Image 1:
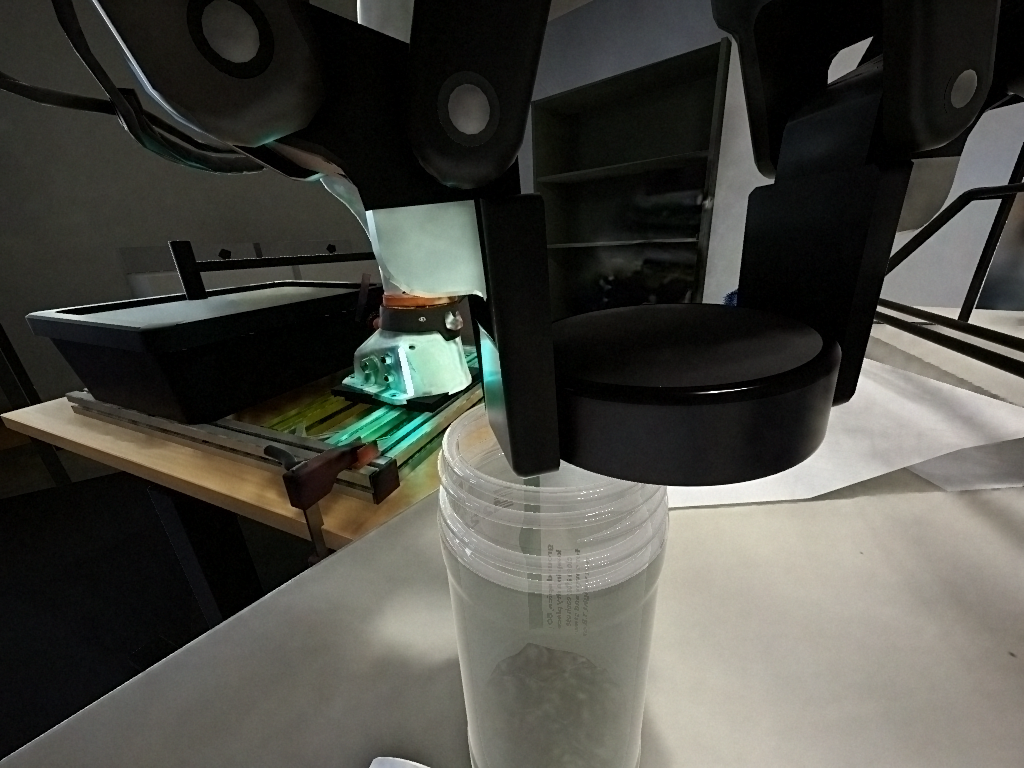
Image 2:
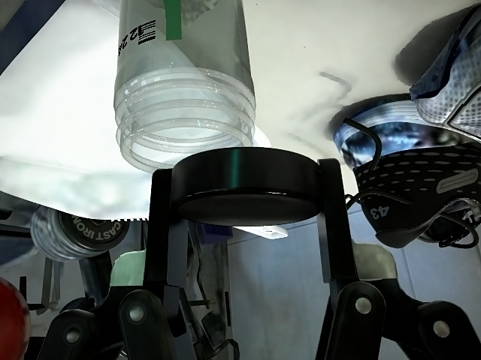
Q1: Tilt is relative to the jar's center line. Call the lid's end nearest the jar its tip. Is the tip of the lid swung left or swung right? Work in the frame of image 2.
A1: It's swung right.

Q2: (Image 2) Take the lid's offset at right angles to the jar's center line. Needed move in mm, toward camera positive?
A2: 4.9 mm

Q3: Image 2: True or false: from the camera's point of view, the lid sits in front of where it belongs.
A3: False

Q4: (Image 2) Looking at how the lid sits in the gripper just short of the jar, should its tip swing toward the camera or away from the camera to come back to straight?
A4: Its tip should swing 2° away from the camera.

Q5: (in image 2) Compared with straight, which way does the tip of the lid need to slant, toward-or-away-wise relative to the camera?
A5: Away from the camera

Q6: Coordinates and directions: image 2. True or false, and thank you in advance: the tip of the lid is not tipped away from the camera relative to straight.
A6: True

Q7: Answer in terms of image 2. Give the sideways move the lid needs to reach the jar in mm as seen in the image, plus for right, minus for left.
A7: -19.0 mm
